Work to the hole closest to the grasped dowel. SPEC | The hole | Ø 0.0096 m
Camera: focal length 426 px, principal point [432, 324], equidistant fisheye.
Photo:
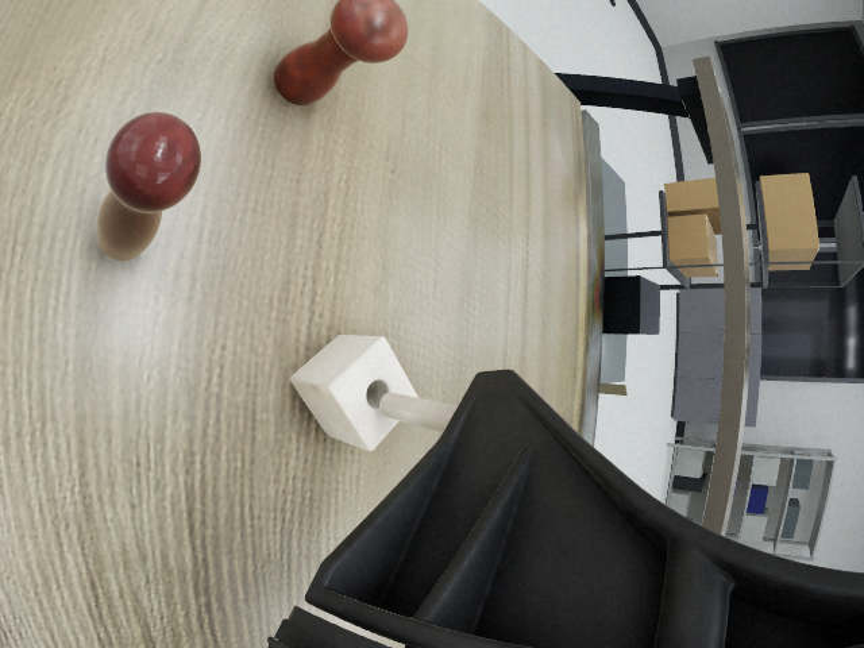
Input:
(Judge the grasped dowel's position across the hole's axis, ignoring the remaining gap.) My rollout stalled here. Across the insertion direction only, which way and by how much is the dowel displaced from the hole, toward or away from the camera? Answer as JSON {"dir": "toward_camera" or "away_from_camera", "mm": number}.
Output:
{"dir": "away_from_camera", "mm": 3.4}
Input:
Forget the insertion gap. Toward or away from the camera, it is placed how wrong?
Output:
Too far away from the camera
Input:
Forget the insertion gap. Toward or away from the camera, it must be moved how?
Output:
Toward the camera
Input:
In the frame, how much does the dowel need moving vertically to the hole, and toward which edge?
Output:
2.7 mm, toward the top edge
